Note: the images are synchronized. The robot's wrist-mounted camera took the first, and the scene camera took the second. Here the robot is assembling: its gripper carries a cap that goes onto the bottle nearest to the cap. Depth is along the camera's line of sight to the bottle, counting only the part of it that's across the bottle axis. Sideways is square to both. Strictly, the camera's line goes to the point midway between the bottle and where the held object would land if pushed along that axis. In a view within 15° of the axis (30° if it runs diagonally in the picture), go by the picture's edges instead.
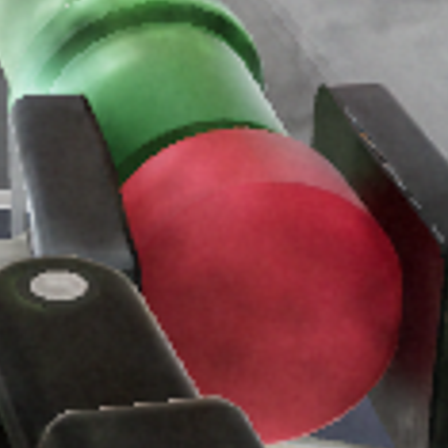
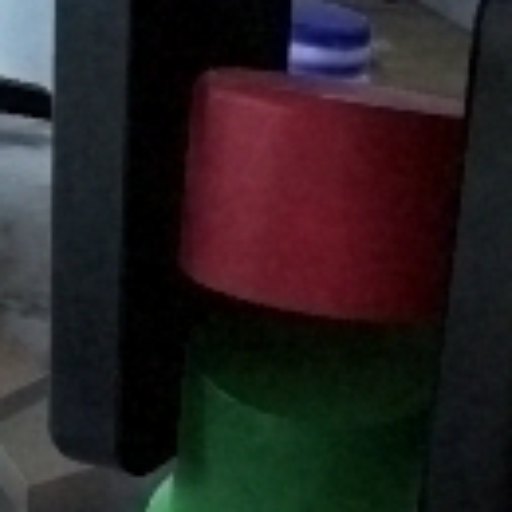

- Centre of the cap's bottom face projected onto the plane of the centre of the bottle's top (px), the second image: (336, 344)
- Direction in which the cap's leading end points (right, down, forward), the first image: [-0.07, -0.28, 0.96]
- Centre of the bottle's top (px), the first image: (201, 215)
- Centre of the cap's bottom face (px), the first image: (228, 252)
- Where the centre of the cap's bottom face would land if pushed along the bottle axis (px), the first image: (205, 212)

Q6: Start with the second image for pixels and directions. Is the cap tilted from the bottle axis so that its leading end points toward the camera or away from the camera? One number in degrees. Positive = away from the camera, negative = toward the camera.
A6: -14

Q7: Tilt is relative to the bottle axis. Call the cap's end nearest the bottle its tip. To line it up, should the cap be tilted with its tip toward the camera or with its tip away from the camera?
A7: Tilt it 14° with its tip away from the camera.
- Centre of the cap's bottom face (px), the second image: (347, 276)
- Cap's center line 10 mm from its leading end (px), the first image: (255, 302)
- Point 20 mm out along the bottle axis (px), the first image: (280, 356)
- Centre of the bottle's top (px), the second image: (330, 344)
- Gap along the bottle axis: 6 mm

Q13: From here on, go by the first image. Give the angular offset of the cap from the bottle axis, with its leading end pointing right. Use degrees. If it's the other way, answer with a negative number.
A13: 0
